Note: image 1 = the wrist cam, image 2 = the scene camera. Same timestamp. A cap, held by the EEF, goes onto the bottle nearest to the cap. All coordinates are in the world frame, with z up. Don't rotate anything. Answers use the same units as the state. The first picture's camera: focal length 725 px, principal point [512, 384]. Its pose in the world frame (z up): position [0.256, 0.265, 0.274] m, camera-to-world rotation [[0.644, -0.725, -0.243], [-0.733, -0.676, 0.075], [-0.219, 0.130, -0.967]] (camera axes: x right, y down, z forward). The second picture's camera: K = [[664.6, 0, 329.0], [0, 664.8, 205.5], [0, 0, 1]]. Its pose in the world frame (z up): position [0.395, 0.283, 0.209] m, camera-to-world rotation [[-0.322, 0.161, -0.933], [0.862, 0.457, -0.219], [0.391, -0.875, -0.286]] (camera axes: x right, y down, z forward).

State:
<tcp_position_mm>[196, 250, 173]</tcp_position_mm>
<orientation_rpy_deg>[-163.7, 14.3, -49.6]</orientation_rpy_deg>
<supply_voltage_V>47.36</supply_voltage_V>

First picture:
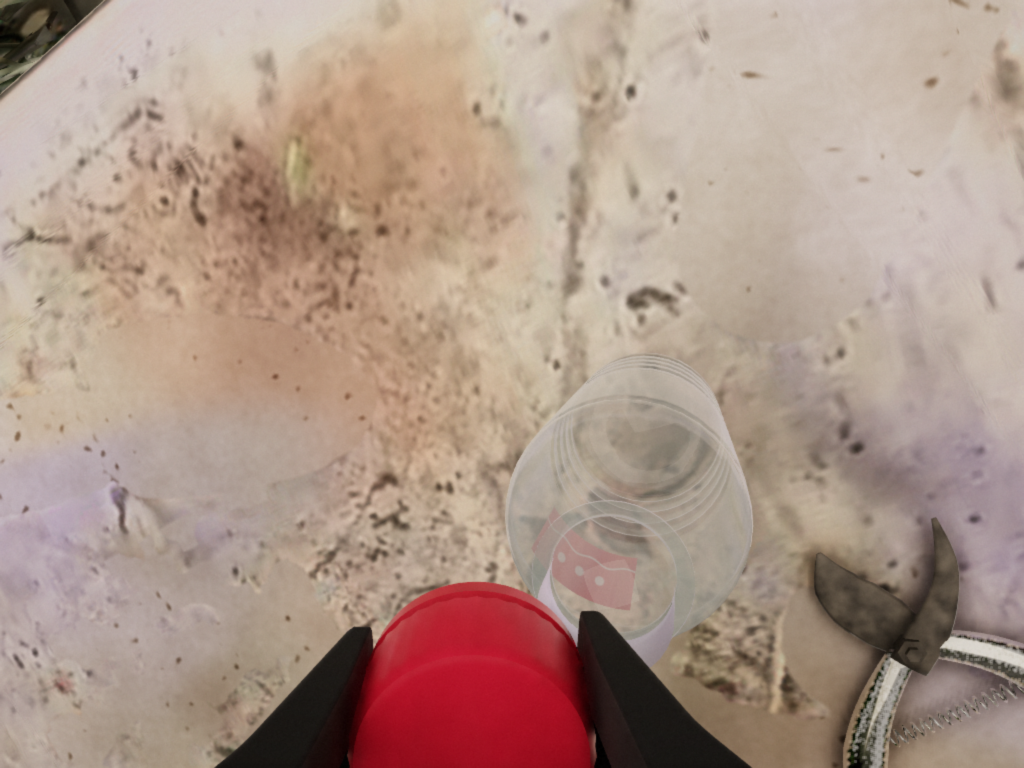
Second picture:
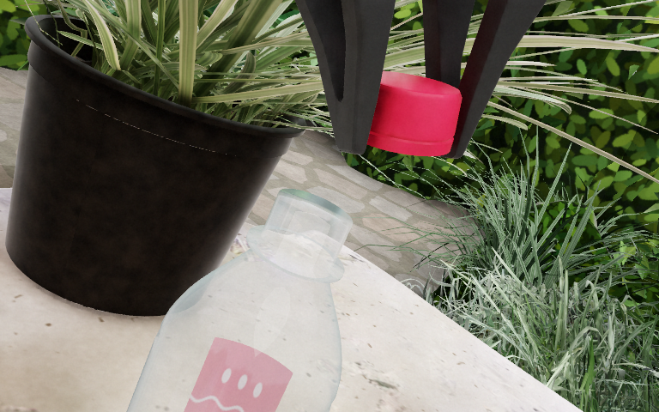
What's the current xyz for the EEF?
[196, 250, 173]
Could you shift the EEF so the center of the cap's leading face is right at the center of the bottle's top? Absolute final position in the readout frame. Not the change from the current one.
[206, 237, 144]
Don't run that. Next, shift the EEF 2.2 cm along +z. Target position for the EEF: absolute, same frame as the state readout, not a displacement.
[196, 250, 195]
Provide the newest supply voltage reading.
47.36 V
